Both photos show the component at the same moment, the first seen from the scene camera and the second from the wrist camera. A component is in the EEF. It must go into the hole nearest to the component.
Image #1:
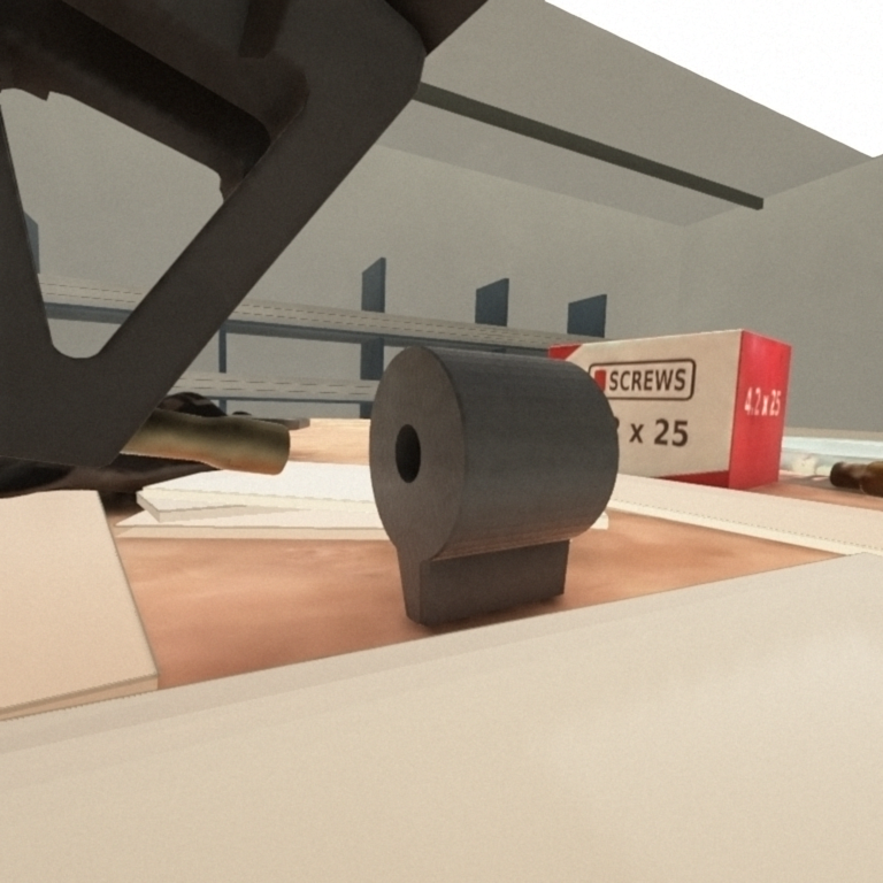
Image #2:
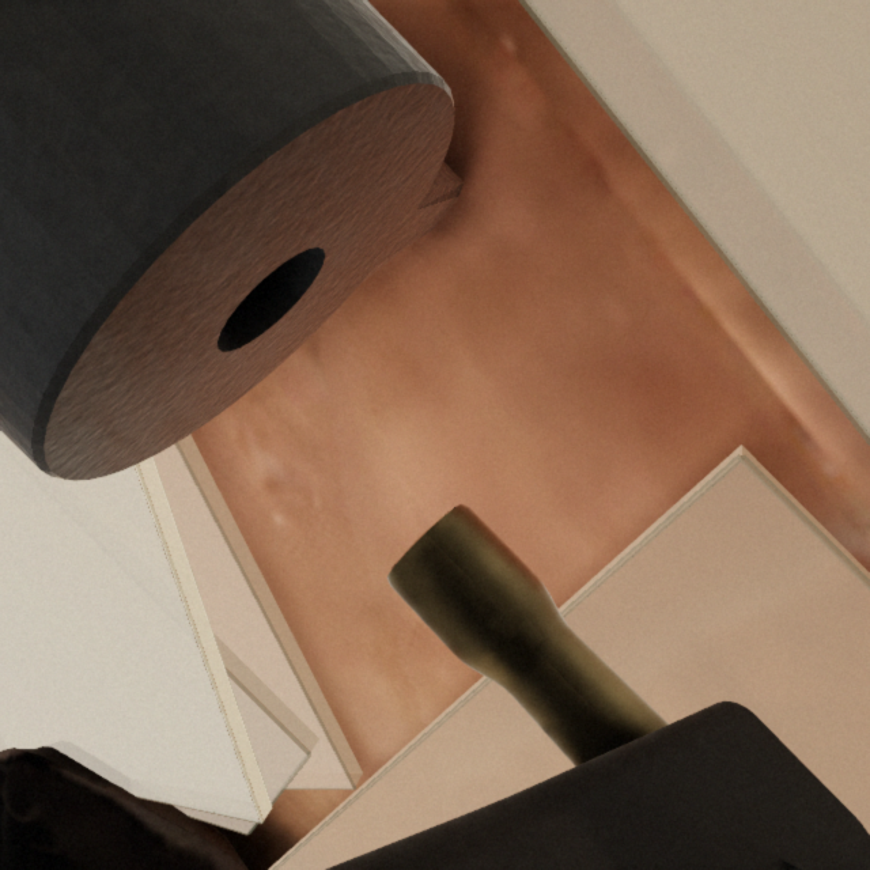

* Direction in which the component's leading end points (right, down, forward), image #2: [-0.70, -0.69, 0.20]

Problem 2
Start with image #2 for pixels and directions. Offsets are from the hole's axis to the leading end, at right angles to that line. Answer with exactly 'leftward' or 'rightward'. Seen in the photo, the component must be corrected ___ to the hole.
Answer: rightward
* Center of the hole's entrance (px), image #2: (272, 301)
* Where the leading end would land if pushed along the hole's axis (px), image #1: (395, 448)
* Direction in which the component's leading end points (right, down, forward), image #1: [0.77, 0.15, 0.62]
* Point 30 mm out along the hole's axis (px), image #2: (517, 549)
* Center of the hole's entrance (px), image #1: (407, 453)
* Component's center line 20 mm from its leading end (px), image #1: (165, 433)
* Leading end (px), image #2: (423, 539)

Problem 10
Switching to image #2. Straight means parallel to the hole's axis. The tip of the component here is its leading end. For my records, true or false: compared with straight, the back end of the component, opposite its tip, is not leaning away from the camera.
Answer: True

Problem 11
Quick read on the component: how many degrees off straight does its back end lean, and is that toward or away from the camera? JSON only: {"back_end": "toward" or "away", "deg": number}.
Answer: {"back_end": "toward", "deg": 13}
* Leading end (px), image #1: (281, 450)
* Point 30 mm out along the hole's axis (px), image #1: (254, 458)
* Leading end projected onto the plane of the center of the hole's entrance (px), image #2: (236, 349)

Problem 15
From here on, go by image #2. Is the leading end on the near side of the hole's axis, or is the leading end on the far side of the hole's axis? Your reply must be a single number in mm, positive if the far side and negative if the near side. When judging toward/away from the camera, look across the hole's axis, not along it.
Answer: 3.3

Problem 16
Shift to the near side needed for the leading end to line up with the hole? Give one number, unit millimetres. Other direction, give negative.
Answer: 3.3
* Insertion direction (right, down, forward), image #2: [-0.70, -0.71, -0.02]

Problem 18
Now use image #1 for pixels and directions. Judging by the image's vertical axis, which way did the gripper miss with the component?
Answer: Up

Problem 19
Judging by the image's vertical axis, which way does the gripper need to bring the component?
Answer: Down
